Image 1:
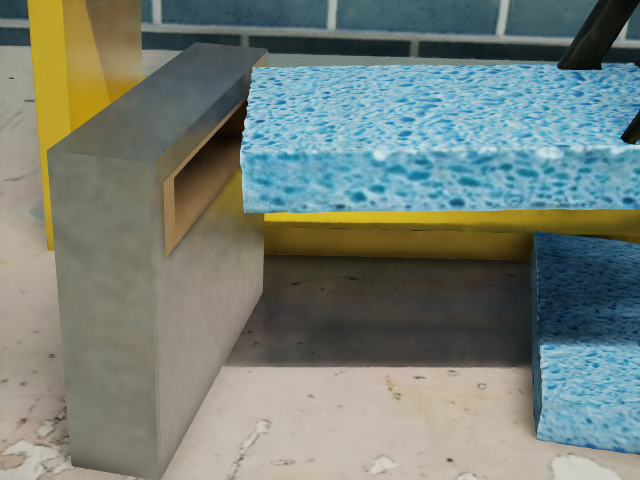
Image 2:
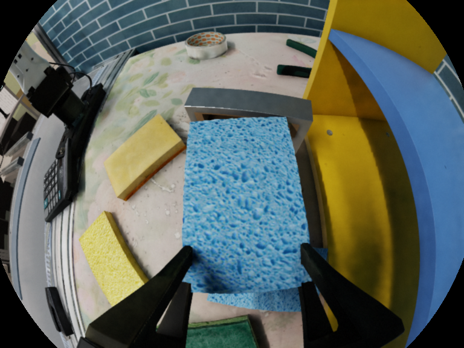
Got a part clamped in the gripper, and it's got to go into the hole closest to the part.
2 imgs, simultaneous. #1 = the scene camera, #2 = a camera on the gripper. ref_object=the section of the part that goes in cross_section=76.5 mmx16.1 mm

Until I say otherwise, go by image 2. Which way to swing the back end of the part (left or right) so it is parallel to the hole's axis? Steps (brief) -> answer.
Leading end at (238, 123)
50 mm back along its center line: (242, 182)
If it were straight, that would be at (225, 182)
The difference has a component of 16.7 px right
At about 1.48 px/mm, that's 16.7 / 1.48 = 11.3 mm
Its back end leans asin(11.3 / 50) = 13° that way, so its leading end points left
Answer: left
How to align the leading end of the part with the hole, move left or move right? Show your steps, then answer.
Leading end at (238, 123), hole at (245, 123)
Gap along the axis ≈ 8.6 mm
Pushed straight in, it lands at (239, 115)
Its miss has a component of 7.3 px left
Scale that way ≈ 1.17 px/mm
Offset = 7.3 / 1.17 = 6.2 mm
Answer: right
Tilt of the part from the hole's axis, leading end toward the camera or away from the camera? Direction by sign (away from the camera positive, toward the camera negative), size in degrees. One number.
+4
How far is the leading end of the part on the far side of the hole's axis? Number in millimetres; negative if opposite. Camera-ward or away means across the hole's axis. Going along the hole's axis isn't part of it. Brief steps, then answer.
Image 2: leading end at (238, 123), hole at (245, 123)
Image 1: leading end at (245, 131), hole at (220, 156)
Let g be the gap along the axis, d the offset away from image 2's camera, and s the offset to the right in image 2
s ≈ -6.2 mm
In image 2 it looks 1.3 mm out along the axis: 0.8 g + 0.6 d + 0.02 s = 1.3
In image 1 it looks -7.6 mm across the axis (down is positive): 0.98 d - 0.22 s = -7.6
Solving: g = 8.6 mm, d = -9.1 mm
Answer: -9.1
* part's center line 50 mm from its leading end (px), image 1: (430, 129)
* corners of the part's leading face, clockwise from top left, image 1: (248, 66), (250, 117), (241, 213), (239, 150)
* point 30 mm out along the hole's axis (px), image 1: (325, 168)
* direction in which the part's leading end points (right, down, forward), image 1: [-1.00, 0.01, -0.04]
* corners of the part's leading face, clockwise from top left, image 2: (189, 121), (286, 115), (282, 128), (194, 133)
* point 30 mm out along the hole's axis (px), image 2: (239, 153)
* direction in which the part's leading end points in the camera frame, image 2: [-0.04, -0.92, 0.39]
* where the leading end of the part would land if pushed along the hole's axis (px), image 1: (215, 127)
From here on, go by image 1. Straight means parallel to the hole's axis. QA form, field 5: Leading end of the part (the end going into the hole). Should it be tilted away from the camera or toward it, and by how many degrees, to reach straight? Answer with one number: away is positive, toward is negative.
12°
